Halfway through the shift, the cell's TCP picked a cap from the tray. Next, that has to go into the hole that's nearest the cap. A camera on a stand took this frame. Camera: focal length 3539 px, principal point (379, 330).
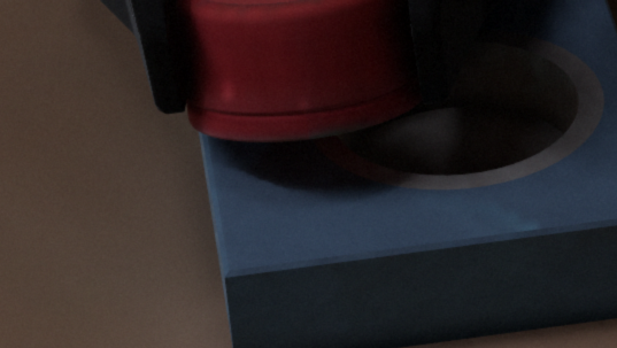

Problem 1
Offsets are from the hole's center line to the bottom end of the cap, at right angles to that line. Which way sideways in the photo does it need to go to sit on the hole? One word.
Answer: right

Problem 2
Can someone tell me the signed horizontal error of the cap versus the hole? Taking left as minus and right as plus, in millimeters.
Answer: -19.7 mm

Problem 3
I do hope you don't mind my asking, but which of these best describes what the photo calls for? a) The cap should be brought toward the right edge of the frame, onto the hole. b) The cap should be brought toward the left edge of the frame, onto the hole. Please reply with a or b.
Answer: a

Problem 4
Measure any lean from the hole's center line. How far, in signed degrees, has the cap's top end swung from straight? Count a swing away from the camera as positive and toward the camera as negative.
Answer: +15°

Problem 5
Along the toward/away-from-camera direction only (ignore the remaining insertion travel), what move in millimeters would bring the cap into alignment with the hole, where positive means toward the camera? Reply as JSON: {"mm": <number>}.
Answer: {"mm": -5.1}

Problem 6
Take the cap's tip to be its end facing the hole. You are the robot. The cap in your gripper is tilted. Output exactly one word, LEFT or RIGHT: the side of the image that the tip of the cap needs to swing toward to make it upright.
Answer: LEFT

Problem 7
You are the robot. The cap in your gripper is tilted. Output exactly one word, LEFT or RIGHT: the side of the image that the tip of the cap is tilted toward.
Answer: RIGHT

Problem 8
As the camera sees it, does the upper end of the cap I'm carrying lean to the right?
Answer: No
